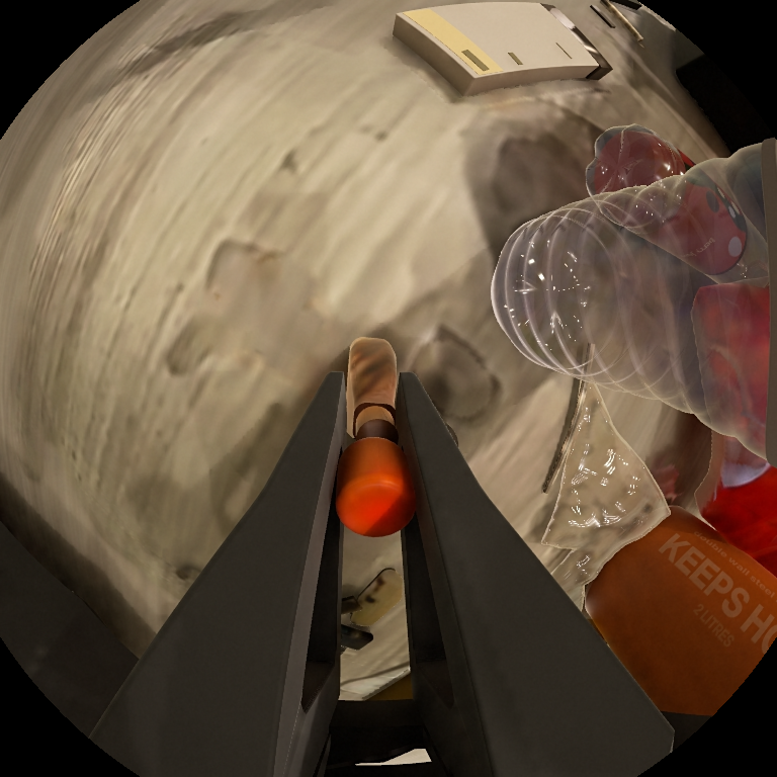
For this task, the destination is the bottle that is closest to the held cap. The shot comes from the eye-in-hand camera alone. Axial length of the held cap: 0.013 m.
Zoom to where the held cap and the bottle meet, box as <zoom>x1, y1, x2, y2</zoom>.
<zoom>290, 370, 440, 520</zoom>
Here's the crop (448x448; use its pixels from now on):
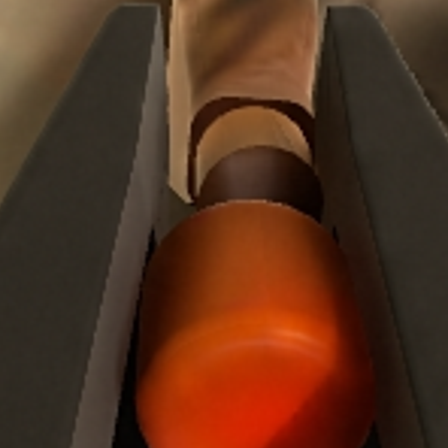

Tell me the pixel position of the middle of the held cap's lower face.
(247, 285)

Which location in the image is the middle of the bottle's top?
(260, 205)

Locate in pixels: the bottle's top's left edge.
(196, 214)

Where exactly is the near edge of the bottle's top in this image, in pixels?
(252, 145)

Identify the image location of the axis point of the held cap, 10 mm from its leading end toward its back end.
(254, 382)

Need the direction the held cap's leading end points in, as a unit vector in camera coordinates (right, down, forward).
[-0.08, -0.28, 0.96]

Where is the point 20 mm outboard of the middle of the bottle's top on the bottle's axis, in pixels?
(286, 350)

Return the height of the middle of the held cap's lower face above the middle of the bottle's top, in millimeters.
12.4

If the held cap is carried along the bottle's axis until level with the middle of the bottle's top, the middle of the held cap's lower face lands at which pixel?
(238, 206)

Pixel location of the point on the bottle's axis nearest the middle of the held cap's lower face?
(274, 284)

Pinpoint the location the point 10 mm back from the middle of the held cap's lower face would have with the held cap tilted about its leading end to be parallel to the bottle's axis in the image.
(258, 376)

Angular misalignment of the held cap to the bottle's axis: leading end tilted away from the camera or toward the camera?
toward

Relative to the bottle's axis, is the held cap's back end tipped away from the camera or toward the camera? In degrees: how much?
2.1° away

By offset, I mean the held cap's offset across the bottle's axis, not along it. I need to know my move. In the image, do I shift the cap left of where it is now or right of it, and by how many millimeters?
Right of it, 1.6 mm

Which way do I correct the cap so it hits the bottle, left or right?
right

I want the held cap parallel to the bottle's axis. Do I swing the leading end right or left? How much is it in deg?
1.4° left

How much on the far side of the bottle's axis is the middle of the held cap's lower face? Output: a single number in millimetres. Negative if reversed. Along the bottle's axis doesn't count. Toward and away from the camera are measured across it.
-0.2

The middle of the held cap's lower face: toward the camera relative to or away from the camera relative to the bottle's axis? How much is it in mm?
0.2 mm toward
